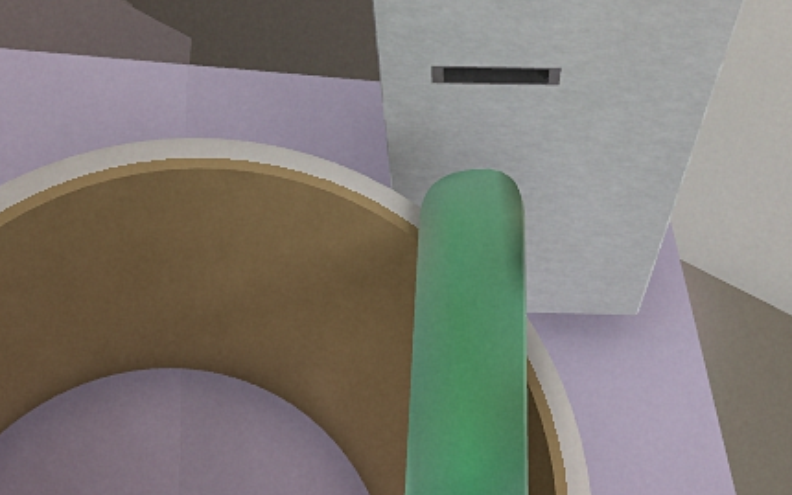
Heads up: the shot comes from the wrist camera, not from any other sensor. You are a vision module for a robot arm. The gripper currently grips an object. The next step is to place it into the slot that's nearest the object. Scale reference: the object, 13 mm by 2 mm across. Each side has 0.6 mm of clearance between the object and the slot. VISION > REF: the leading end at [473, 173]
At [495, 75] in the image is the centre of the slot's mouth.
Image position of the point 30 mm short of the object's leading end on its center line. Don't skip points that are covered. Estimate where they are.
[467, 401]
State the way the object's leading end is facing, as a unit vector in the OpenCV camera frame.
[0.04, -0.84, 0.54]
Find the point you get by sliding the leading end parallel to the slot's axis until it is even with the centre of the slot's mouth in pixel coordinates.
[474, 73]
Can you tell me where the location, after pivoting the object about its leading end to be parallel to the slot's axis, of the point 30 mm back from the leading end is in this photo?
[468, 402]
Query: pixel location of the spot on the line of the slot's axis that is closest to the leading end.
[495, 175]
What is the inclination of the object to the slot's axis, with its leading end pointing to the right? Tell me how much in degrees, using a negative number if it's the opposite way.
0.2
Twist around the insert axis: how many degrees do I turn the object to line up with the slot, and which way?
13.6°, clockwise
